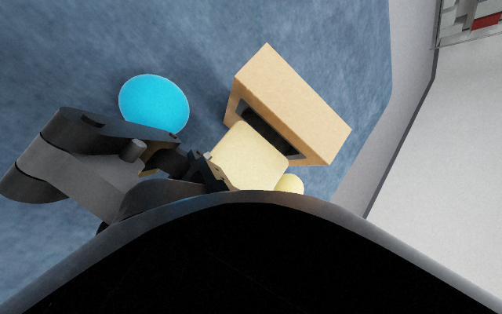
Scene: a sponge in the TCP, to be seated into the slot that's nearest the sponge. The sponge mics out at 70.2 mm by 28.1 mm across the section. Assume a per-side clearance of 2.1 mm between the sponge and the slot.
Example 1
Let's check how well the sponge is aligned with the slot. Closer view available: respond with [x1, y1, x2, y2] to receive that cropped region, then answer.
[200, 80, 320, 200]
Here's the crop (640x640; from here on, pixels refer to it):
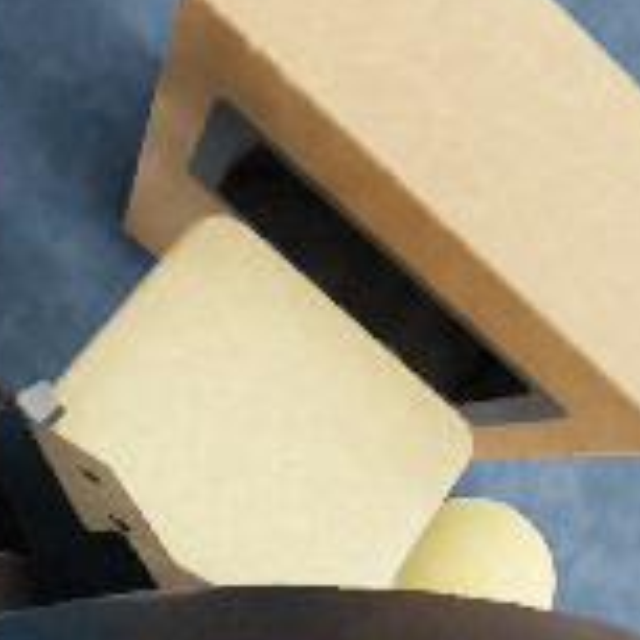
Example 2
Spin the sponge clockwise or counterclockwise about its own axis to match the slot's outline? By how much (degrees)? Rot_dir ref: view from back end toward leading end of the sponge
Counterclockwise, 2.0°
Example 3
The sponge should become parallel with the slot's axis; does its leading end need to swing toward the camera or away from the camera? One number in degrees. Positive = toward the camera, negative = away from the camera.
1.6
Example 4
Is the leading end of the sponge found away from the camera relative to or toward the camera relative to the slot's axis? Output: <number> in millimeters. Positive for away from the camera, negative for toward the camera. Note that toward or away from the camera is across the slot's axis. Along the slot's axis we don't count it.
0.4
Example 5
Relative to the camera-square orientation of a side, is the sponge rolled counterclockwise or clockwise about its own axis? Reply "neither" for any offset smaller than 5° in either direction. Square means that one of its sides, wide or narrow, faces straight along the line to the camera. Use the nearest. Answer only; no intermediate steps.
Clockwise
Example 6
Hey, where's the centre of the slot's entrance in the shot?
(366, 285)
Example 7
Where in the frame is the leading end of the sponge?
(332, 332)
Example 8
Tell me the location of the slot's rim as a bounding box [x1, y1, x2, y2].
[214, 129, 536, 405]
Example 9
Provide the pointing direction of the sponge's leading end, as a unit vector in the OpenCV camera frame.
[0.59, -0.77, 0.24]
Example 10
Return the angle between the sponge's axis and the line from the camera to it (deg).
68.8°
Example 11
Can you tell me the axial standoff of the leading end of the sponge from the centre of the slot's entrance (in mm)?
12.4 mm
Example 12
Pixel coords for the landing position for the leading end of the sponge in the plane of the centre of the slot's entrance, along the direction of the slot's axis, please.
(367, 287)
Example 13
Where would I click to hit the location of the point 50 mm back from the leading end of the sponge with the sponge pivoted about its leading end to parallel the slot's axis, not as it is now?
(178, 527)
